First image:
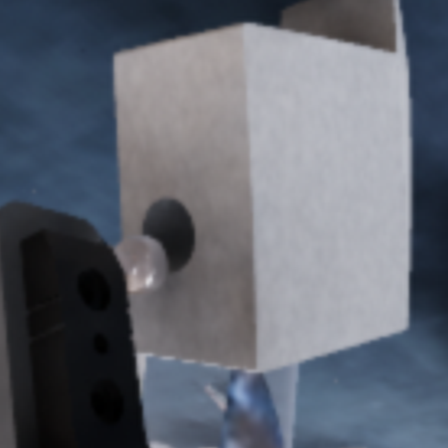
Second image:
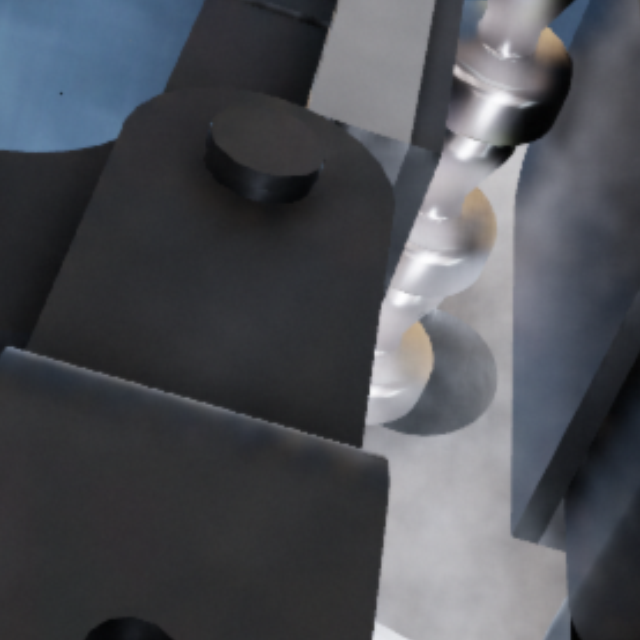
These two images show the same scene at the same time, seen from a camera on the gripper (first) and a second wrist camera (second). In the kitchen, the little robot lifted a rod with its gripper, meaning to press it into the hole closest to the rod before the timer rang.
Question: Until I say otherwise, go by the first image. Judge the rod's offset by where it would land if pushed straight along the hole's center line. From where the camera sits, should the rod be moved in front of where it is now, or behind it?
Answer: in front
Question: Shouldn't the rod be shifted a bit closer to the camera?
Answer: Yes
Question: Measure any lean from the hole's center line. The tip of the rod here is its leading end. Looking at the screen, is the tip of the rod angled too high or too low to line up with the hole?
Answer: Too low
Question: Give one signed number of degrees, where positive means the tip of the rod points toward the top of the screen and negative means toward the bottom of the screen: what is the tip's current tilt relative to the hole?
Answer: -6
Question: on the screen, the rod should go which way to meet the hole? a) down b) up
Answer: b
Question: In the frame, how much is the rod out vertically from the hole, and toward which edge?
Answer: 5.3 mm, toward the bottom edge
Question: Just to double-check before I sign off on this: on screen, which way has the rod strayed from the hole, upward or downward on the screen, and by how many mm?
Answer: Downward, 5.3 mm
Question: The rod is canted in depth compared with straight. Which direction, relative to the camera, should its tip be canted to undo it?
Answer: Toward the camera
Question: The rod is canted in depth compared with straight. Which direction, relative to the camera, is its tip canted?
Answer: Away from the camera
